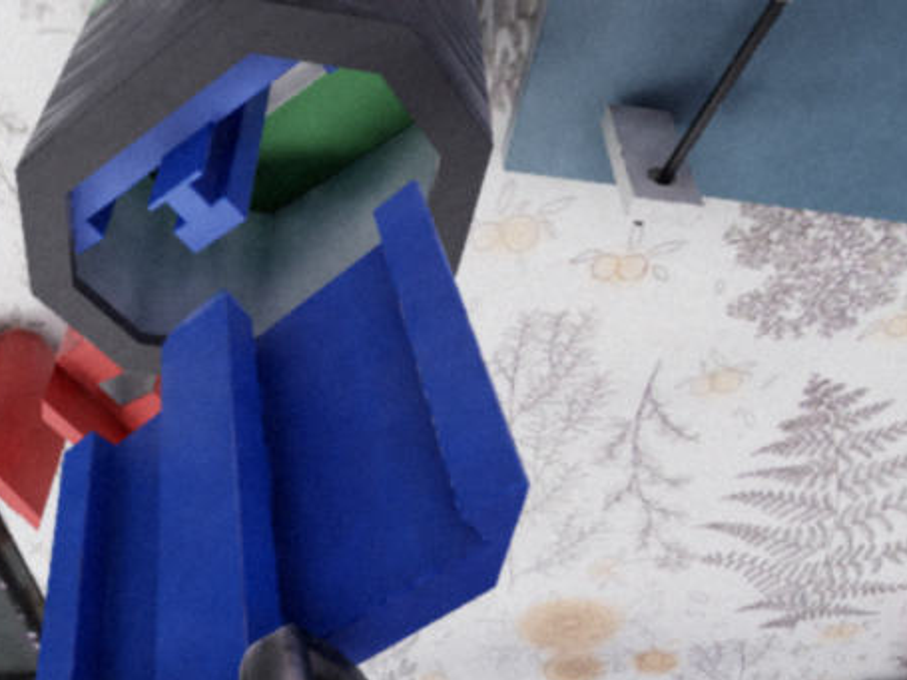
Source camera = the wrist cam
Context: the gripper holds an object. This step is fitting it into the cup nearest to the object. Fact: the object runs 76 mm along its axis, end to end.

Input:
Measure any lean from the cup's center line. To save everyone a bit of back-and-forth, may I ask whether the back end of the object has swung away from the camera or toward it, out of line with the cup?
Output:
Toward
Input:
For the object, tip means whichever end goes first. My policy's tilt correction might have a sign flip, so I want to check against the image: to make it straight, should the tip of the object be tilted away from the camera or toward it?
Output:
The tip should be tilted toward the camera.
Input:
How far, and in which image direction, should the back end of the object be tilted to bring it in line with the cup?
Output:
8° to the left
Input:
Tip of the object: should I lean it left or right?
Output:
Right.
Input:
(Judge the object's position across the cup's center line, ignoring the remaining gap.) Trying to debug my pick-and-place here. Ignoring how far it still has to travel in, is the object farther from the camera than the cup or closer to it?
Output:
Closer
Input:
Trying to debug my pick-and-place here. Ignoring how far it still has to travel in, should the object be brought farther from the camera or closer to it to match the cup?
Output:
Farther
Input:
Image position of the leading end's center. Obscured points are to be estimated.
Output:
[237, 340]
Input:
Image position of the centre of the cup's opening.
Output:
[244, 226]
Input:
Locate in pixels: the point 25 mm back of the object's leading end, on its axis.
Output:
[245, 449]
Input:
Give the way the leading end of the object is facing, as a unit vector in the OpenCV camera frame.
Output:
[-0.13, -0.70, 0.70]
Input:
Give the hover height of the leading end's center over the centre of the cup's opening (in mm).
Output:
46.1
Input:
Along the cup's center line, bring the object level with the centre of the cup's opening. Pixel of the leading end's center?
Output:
[264, 175]
